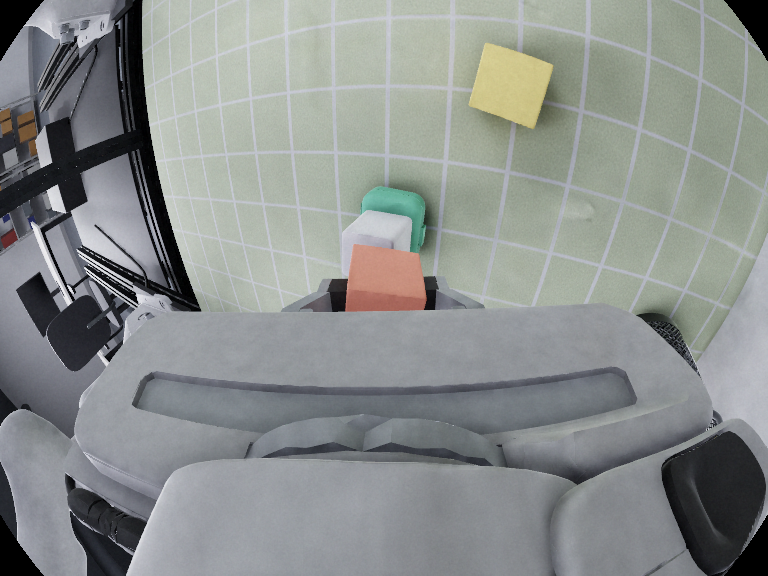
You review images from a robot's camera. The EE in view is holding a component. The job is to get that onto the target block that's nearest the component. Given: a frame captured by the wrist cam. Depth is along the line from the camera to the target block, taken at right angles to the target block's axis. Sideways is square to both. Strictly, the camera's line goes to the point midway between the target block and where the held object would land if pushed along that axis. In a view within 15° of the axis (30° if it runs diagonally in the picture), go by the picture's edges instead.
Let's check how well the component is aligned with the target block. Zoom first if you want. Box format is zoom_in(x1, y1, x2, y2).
zoom_in(320, 200, 490, 370)
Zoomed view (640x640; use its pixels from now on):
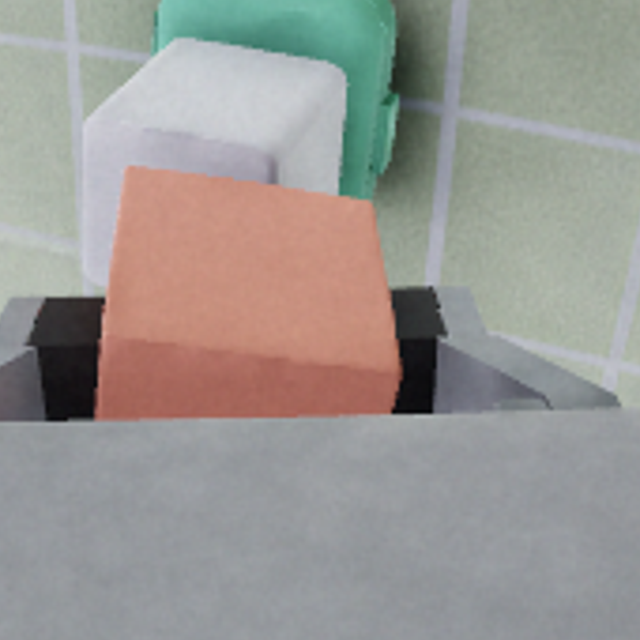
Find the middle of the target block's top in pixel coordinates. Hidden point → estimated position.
(172, 223)
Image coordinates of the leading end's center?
(233, 280)
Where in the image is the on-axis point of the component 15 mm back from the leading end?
(230, 350)
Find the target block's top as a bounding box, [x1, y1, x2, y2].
[73, 110, 278, 333]
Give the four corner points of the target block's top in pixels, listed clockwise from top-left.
(73, 110), (278, 150), (268, 333), (82, 286)
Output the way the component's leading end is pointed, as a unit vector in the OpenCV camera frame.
[0.02, -0.66, 0.75]
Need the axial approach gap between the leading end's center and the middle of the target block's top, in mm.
10.8 mm
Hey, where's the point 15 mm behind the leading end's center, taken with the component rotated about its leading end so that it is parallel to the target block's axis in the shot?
(191, 336)
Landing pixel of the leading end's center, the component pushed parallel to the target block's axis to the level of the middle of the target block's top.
(260, 244)
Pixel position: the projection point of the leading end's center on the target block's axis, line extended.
(141, 257)
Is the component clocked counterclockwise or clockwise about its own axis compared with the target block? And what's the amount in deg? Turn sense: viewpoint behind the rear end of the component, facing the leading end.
clockwise, 8 degrees
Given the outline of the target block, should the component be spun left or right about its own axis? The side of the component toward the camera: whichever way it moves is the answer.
left
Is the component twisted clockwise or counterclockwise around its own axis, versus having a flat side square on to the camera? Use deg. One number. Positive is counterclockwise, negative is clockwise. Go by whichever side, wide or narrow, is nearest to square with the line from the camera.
-6
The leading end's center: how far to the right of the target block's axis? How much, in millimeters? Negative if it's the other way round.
12.5
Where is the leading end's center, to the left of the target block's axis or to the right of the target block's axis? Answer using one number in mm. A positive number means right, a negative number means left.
12.5
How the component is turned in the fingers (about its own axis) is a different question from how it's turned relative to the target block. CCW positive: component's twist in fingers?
-10°
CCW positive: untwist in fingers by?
+10°
